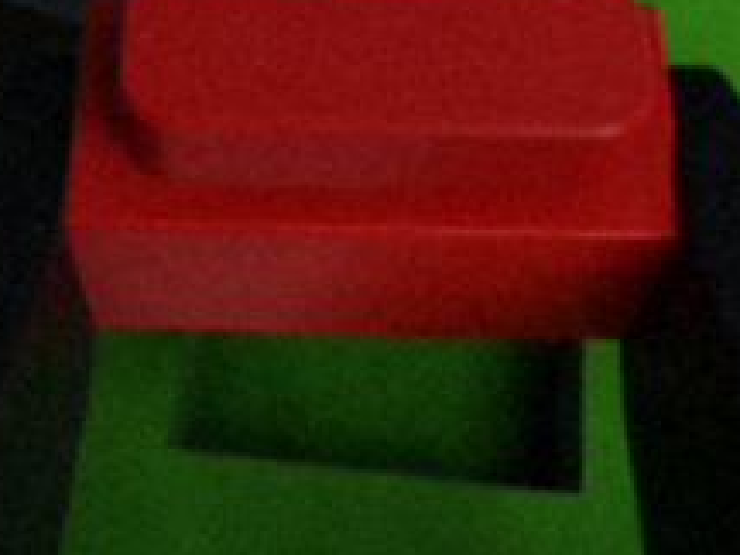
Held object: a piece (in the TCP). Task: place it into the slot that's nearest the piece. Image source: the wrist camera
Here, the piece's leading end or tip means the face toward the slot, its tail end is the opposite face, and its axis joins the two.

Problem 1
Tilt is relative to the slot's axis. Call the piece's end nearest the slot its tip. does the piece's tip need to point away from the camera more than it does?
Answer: yes
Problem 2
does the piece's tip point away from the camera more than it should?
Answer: no
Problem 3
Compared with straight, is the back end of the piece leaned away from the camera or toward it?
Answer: Away from the camera
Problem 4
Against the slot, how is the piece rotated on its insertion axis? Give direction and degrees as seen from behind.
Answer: Anticlockwise 5°
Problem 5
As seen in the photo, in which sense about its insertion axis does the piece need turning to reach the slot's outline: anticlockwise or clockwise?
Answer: clockwise
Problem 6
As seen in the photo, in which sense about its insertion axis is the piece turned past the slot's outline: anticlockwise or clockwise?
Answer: anticlockwise
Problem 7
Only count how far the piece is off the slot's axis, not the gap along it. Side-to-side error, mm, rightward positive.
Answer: -4 mm
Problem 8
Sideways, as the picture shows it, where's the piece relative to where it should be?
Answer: Too far left
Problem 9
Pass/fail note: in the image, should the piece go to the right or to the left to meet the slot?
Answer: To the right
